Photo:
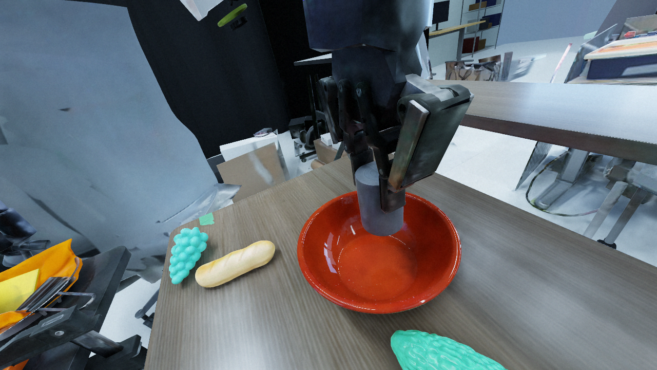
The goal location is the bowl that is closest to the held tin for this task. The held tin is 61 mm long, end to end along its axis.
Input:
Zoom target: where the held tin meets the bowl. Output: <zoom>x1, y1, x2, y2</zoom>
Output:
<zoom>220, 60, 530, 370</zoom>
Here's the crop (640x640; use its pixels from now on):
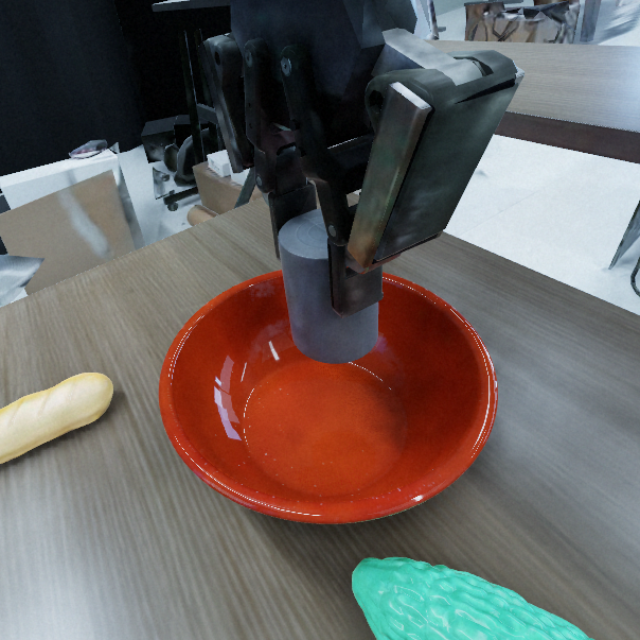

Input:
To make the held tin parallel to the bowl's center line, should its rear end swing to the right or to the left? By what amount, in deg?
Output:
Left, 1 degree

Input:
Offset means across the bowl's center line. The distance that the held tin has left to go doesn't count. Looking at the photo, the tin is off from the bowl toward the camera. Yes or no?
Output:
No

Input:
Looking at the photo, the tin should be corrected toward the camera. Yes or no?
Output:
Yes

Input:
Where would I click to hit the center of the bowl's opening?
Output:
(313, 354)

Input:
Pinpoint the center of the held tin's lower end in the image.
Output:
(334, 332)

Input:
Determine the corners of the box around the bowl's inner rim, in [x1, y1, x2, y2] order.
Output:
[168, 268, 482, 503]

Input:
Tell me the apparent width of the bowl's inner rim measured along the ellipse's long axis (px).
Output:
314 px

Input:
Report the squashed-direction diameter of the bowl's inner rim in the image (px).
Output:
235 px

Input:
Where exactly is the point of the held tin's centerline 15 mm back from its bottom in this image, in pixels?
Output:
(332, 310)

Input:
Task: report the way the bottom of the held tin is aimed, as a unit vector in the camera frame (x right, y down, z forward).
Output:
[0.18, 0.83, 0.53]

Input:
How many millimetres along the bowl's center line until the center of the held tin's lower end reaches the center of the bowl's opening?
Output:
4.9 mm

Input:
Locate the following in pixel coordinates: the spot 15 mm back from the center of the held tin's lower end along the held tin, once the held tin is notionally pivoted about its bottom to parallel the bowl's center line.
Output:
(332, 310)

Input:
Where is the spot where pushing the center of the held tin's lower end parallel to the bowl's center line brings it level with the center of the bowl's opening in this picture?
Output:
(334, 339)
